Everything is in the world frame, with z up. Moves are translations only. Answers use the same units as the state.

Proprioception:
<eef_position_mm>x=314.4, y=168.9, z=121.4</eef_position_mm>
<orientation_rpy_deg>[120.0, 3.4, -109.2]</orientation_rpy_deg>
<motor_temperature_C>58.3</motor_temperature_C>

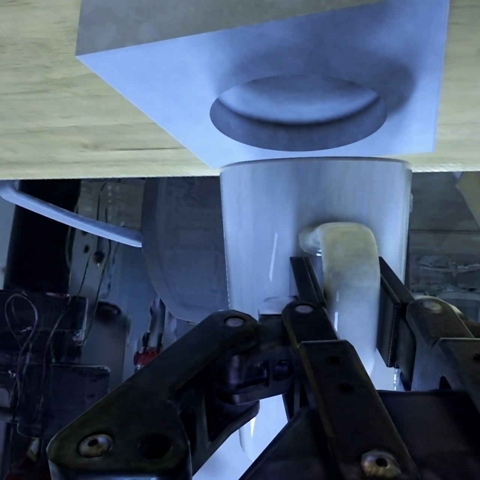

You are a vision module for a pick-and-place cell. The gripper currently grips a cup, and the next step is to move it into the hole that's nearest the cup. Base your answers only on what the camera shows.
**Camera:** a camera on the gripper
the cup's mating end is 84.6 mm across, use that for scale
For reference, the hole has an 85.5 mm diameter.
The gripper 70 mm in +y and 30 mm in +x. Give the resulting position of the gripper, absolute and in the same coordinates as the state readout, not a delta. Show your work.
Now at x=314.4, y=168.9, z=121.4
Move by x=30.0, y=70.0, z=0.0
x: 314.4 + 30.0 = 344.4
y: 168.9 + 70.0 = 238.9
z: 121.4 + 0.0 = 121.4
Answer: x=344.4, y=238.9, z=121.4
